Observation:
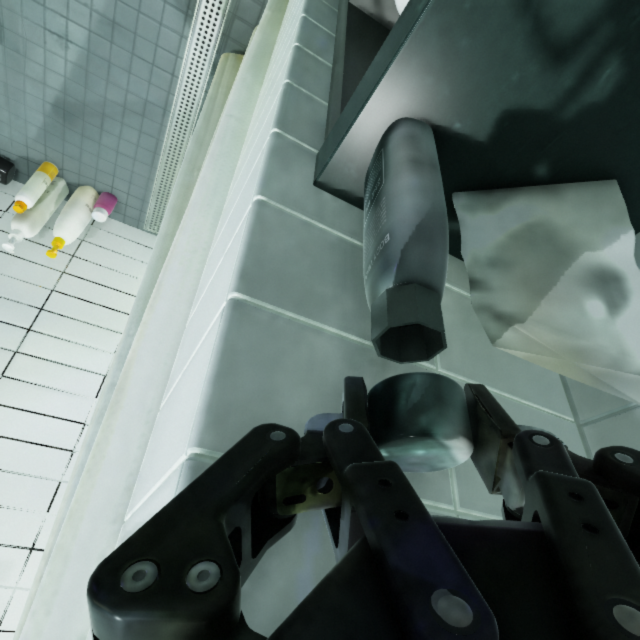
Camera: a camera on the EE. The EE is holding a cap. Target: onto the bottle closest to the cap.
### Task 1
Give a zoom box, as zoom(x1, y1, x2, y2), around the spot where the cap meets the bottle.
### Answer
zoom(270, 270, 470, 470)
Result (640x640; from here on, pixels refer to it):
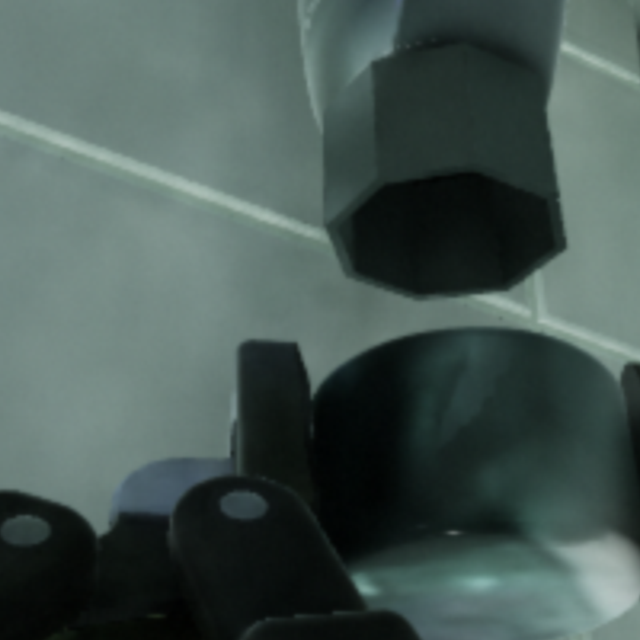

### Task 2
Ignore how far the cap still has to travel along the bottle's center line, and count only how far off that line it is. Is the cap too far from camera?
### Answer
No

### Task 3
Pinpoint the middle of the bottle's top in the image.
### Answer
(447, 237)

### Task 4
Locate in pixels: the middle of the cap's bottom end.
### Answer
(461, 399)

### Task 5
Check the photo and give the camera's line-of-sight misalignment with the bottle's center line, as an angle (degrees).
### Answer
56 deg

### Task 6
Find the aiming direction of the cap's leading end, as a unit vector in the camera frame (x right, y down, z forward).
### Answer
[0.05, -0.79, 0.61]

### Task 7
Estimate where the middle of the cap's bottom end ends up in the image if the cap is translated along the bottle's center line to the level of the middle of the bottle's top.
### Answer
(446, 226)
